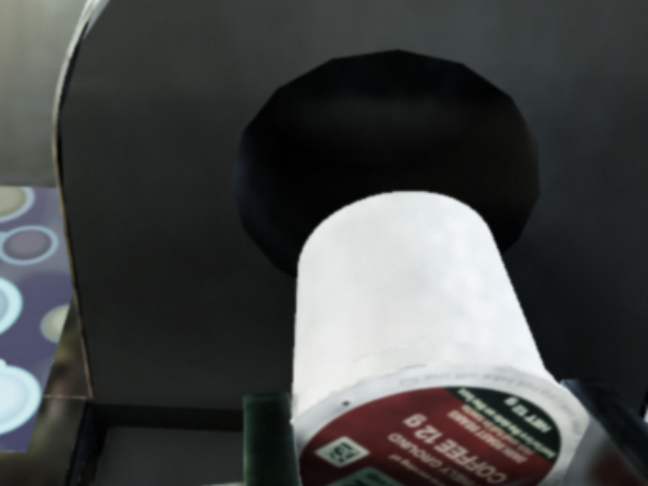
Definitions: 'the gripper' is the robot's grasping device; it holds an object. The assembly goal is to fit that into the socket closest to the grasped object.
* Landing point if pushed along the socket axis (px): (393, 240)
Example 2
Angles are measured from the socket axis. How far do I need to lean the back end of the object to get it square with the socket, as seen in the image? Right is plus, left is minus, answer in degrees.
-4°
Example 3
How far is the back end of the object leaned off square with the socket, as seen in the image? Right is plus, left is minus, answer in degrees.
4°
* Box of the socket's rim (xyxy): [233, 50, 539, 299]
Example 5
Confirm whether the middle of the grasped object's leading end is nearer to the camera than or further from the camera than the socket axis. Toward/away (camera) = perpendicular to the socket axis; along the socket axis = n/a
Further
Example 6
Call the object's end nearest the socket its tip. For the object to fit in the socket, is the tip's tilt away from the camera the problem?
No
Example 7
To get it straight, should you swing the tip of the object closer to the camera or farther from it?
farther
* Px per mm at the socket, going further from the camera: 4.4
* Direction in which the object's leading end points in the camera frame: [-0.04, -0.73, 0.68]
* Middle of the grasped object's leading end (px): (394, 255)
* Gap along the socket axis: 4 mm
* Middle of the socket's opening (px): (384, 186)
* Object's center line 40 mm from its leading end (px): (424, 436)
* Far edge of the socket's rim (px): (392, 300)
